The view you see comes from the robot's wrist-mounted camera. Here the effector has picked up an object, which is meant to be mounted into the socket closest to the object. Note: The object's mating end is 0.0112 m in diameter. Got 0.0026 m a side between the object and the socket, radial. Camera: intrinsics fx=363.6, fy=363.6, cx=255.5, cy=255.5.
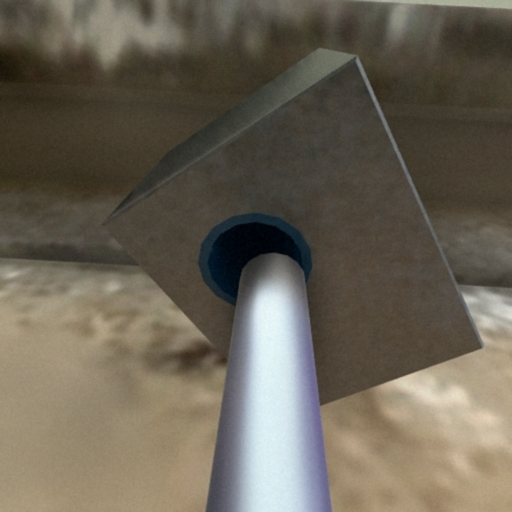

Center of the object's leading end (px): (272, 280)
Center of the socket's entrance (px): (254, 265)
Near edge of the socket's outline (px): (255, 221)
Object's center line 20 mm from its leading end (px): (271, 370)
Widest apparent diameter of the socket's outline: 95 px
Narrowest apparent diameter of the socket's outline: 80 px
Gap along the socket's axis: 1.3 mm
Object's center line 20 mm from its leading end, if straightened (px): (272, 370)
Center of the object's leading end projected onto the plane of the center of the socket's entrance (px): (272, 276)
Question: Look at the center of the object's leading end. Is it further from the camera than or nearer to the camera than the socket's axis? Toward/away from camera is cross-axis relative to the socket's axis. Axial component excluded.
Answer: Further
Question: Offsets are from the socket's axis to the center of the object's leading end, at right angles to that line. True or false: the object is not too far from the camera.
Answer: False
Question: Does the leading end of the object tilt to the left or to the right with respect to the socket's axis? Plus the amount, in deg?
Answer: 0.4° right
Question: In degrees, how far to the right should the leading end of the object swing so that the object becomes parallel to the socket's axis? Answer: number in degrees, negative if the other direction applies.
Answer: -0.4
